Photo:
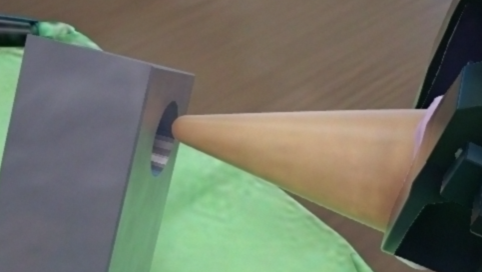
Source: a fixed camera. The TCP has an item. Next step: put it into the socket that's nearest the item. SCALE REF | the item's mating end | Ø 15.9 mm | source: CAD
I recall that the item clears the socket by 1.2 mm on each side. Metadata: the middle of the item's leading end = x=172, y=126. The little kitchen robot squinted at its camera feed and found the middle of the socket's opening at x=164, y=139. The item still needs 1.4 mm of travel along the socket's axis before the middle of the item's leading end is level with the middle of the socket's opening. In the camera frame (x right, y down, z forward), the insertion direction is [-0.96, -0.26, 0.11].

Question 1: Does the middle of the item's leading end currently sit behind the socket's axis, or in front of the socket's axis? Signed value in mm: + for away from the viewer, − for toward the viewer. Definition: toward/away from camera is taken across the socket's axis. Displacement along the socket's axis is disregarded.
-2

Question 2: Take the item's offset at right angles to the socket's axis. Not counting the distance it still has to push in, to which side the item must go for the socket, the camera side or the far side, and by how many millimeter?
To the far side, 2 mm.

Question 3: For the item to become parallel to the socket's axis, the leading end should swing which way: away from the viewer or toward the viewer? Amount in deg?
1.1° toward

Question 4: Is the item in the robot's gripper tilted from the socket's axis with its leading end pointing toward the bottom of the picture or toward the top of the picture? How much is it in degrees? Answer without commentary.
3.1° down

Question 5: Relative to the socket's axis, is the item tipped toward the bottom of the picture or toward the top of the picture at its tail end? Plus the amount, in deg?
3.1° up
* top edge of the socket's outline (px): x=174, y=101
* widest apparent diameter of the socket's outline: 78 px
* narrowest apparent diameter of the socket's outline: 19 px
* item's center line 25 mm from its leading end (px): x=277, y=148
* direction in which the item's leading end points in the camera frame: [-0.97, -0.21, 0.13]
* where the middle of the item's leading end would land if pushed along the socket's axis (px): x=166, y=125
